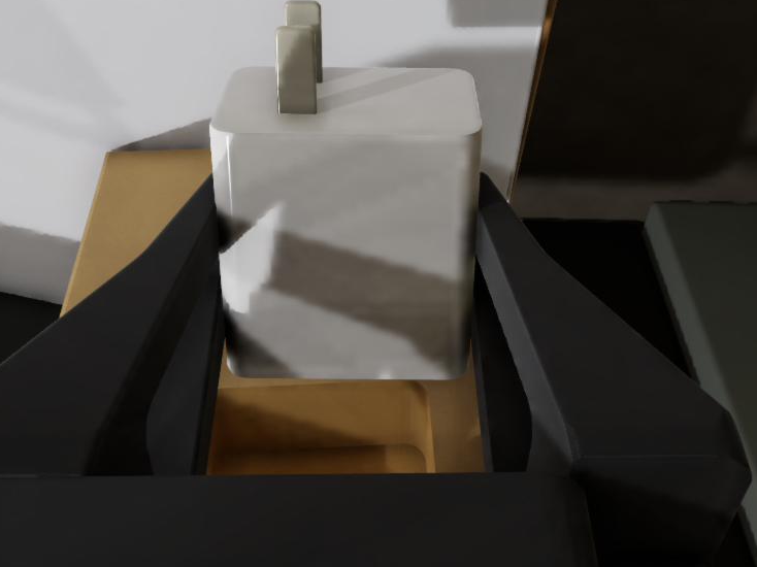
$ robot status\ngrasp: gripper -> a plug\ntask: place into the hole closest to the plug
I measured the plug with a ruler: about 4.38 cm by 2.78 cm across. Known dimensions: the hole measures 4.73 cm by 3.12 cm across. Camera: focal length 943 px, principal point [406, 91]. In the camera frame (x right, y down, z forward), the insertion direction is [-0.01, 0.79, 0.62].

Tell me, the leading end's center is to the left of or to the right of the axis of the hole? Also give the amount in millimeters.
right, 8.8 mm
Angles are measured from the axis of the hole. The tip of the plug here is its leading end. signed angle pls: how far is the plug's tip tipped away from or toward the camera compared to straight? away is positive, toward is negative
-14°
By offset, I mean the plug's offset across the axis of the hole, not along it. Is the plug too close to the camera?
No.
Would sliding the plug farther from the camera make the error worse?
Yes
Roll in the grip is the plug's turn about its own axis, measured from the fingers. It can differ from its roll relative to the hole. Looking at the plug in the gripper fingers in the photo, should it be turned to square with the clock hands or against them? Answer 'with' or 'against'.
against
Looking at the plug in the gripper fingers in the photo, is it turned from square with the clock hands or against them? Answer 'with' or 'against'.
with
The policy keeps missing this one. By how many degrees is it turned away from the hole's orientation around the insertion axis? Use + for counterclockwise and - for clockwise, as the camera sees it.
-3°
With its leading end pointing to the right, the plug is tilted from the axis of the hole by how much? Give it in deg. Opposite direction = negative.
-2
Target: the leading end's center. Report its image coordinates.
[351, 331]
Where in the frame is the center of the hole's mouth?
[312, 452]
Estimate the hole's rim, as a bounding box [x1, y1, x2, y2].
[180, 378, 440, 537]
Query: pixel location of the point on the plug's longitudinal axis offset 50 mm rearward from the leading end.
[349, 92]
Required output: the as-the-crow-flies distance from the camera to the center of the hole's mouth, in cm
19.8 cm
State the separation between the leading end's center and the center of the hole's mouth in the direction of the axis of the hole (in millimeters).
22.3 mm
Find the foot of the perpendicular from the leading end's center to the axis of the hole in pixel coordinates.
[306, 384]
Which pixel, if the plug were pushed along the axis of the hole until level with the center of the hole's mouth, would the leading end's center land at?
[353, 400]
